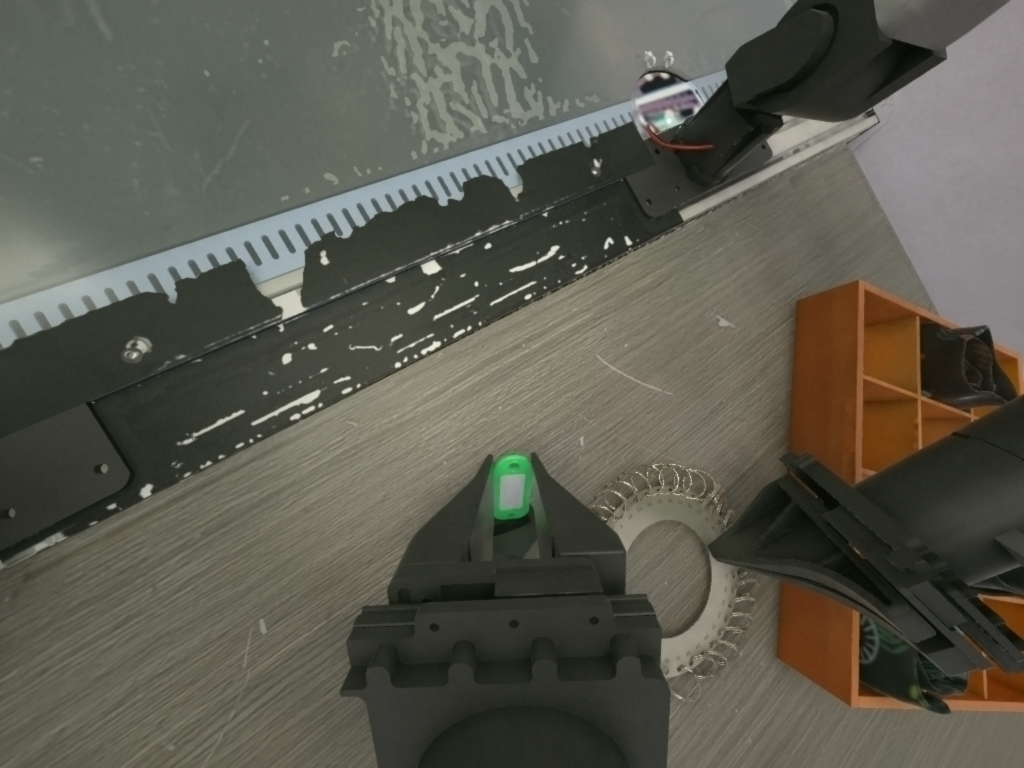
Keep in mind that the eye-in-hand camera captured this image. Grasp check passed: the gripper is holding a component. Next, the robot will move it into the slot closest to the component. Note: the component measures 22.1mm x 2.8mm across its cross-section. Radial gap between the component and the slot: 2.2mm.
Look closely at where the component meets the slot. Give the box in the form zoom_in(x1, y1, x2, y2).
zoom_in(420, 430, 560, 570)
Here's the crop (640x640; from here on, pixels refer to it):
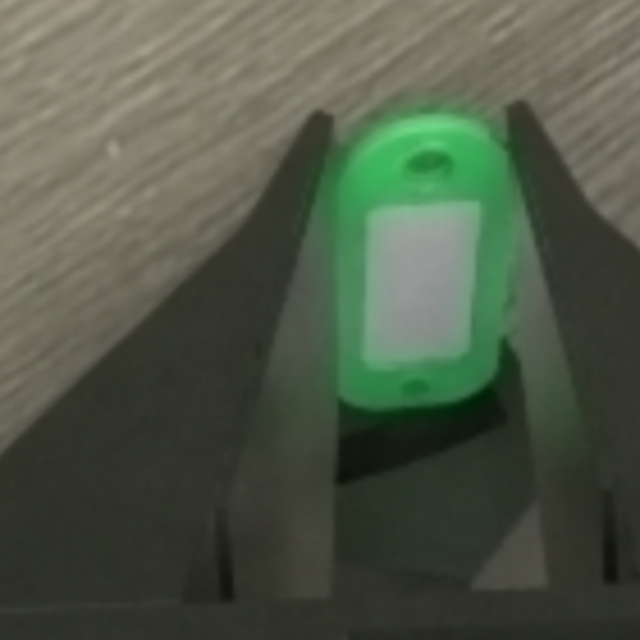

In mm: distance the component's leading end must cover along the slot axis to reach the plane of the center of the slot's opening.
3.5 mm

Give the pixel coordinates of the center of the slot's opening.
(410, 437)

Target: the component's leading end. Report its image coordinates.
(412, 401)

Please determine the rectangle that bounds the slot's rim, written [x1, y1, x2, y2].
[309, 385, 506, 489]

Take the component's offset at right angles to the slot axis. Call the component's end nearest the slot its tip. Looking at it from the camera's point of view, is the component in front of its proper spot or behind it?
behind

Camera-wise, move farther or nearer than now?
Nearer

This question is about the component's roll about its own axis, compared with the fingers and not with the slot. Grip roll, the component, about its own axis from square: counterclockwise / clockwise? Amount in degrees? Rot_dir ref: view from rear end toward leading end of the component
7° counterclockwise

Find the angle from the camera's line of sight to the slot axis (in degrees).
36

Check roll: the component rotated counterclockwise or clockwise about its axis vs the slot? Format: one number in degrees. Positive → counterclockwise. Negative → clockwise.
-12

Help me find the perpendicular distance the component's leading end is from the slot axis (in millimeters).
2.9
